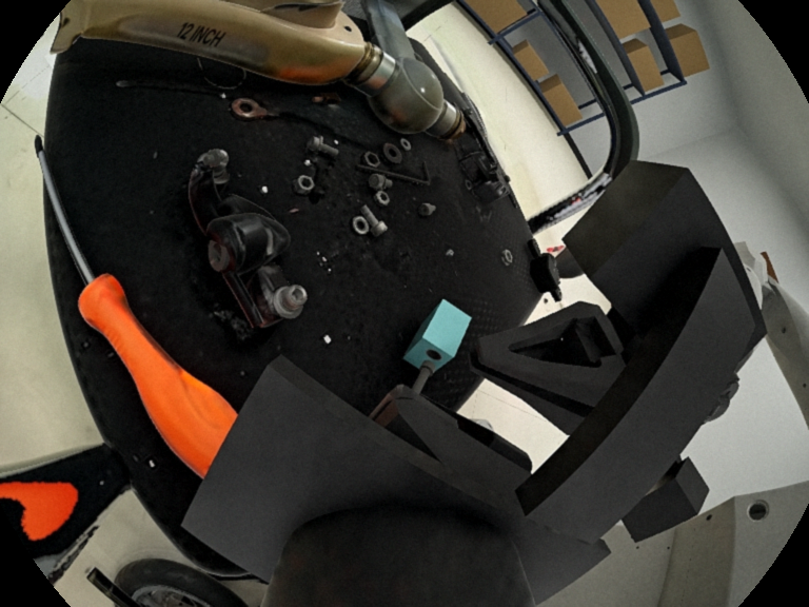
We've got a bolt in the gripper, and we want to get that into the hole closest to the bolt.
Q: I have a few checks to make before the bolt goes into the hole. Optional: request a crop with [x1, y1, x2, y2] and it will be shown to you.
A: [350, 330, 460, 440]
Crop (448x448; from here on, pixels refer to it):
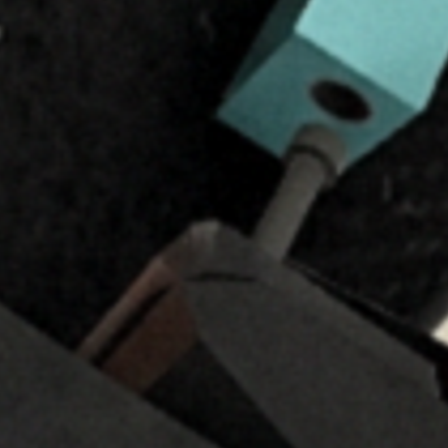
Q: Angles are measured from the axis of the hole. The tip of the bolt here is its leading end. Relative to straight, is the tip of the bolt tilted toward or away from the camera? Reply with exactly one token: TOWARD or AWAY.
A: AWAY
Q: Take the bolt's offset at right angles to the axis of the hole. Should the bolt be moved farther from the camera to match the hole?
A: Yes
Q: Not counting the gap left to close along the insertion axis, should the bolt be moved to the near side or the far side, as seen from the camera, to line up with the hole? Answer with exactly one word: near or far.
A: far
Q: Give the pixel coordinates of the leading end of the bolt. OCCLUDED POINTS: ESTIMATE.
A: [323, 141]
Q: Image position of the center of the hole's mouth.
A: [340, 101]
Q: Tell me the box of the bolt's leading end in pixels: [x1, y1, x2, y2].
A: [295, 119, 350, 163]
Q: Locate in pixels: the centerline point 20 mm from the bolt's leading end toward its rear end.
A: [266, 245]
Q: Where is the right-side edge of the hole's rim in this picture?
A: [369, 116]
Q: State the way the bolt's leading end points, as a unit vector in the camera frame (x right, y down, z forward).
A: [0.41, -0.53, 0.74]
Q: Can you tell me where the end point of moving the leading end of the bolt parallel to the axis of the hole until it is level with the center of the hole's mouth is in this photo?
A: [345, 96]
